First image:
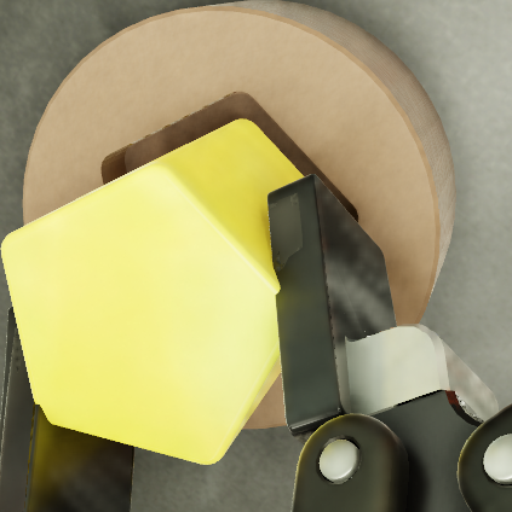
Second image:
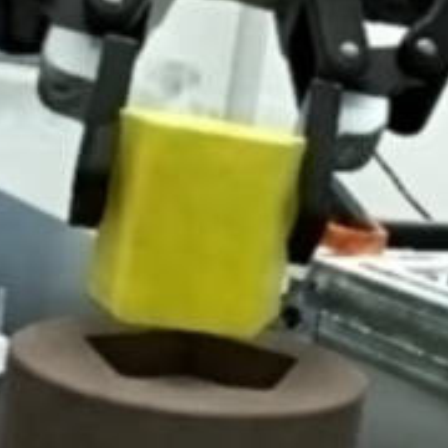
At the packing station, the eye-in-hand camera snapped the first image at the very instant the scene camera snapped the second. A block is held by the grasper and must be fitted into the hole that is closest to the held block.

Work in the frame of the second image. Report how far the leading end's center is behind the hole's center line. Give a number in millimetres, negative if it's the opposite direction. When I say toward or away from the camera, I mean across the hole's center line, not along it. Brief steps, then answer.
The second image: leading end at (185, 310), hole at (194, 356)
The first image: leading end at (228, 246), hole at (221, 229)
Let g be the gap along the axis, d the offset away from the second image's camera, and s the offset to the right in the second image
s ≈ -3.4 mm
In the second image it looks 9.3 mm out along the axis: 0.97 g + 0.26 d = 9.3
In the first image it looks 2.8 mm across the axis (down is positive): 0.96 d - 0.29 s = 2.8
Solving: g = 9.1 mm, d = 1.9 mm
Answer: 1.9
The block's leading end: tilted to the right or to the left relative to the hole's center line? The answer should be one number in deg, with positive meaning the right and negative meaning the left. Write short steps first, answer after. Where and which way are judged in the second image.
Leading end at (185, 310)
30 mm back along its center line: (208, 170)
If it were straight, that would be at (206, 170)
The difference has a component of 2.4 px to the right
At about 4.92 px/mm, that's 2.4 / 4.92 = 0.5 mm
Its rear end leans asin(0.5 / 30) = 1° that way, so its leading end points to the left
Answer: -1
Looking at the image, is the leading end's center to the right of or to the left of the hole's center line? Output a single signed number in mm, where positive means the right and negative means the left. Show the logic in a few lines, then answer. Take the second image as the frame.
Leading end at (185, 310), hole at (194, 356)
Gap along the axis ≈ 9.1 mm
Pushed straight in, it lands at (178, 352)
Its miss has a component of 16.3 px to the left
Scale that way ≈ 4.86 px/mm
Offset = 16.3 / 4.86 = 3.4 mm
Answer: -3.4
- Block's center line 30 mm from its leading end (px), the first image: (164, 302)
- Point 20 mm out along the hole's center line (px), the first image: (184, 259)
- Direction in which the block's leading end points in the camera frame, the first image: [0.25, -0.29, 0.92]
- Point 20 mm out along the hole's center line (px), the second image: (208, 263)
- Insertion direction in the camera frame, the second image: [-0.17, 0.98, 0.09]
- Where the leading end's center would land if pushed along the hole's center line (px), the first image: (243, 233)
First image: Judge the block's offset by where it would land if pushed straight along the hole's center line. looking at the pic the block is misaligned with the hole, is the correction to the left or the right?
to the left
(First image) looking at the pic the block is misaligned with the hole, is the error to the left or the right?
to the right
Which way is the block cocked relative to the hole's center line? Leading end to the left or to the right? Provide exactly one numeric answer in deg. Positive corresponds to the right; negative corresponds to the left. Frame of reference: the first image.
1
